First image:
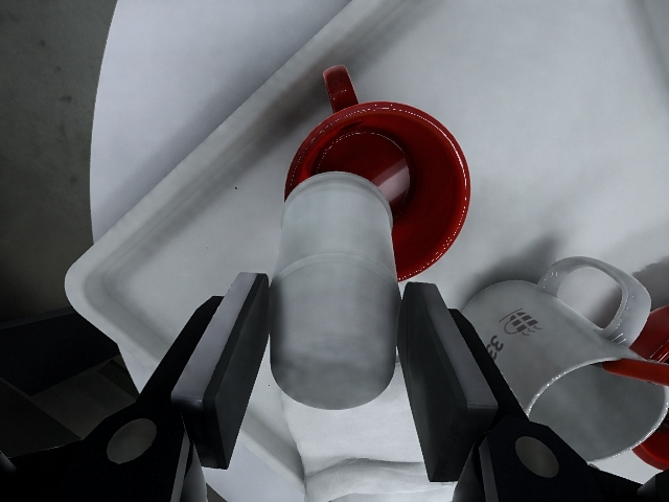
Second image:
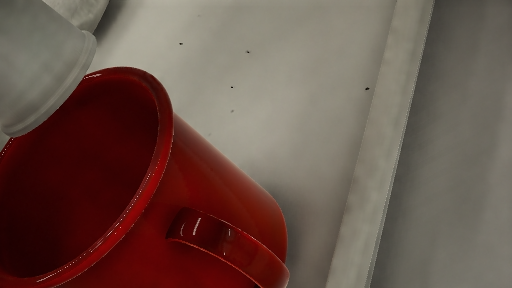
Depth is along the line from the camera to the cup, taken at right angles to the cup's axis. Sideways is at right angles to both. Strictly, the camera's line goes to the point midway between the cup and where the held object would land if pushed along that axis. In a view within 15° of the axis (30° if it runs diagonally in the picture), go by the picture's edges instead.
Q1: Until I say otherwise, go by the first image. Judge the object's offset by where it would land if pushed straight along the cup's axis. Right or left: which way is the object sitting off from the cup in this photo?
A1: left
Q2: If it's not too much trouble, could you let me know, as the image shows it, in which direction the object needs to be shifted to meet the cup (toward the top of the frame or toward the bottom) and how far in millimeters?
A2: Toward the top of the frame, 3.2 mm
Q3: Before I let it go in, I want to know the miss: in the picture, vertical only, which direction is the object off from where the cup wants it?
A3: Down
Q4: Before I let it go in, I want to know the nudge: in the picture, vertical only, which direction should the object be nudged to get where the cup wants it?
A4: Up
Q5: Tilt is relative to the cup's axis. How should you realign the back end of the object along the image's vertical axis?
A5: Tilt it up
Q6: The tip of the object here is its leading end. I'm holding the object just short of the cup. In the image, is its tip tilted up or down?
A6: Up
